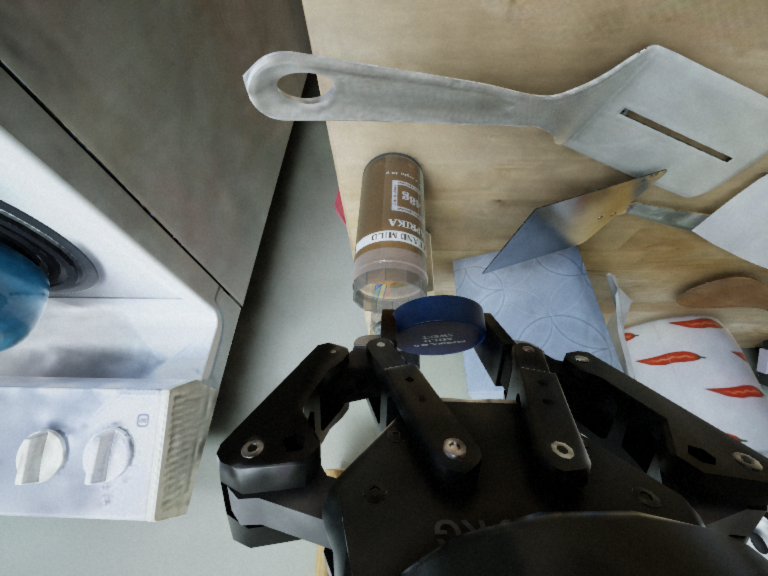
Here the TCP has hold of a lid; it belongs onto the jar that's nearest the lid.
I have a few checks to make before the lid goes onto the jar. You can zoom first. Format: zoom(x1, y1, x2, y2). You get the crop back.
zoom(280, 140, 580, 440)
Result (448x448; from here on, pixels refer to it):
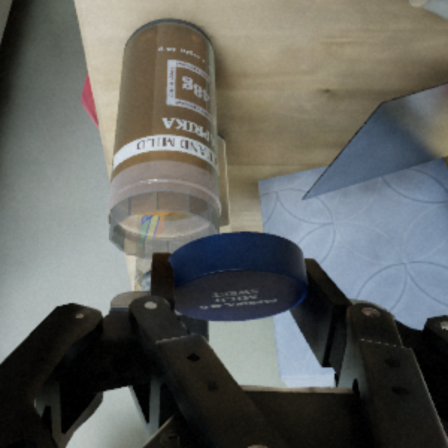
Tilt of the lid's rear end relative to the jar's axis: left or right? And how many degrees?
Right, 2°
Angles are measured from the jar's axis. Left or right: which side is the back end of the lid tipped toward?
Right
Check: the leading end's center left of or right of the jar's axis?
Right
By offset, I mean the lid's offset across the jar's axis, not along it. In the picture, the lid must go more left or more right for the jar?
More left
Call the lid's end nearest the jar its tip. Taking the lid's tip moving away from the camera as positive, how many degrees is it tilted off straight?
2°
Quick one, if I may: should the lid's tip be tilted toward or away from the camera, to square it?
Toward
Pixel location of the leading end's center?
(233, 264)
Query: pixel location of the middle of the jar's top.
(163, 237)
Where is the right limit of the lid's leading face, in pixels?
(302, 262)
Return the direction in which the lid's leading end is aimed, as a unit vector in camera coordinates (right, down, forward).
[0.00, -0.85, 0.52]
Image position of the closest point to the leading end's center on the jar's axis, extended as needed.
(163, 268)
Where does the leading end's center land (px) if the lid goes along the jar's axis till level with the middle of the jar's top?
(231, 233)
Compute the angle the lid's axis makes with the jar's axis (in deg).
2°
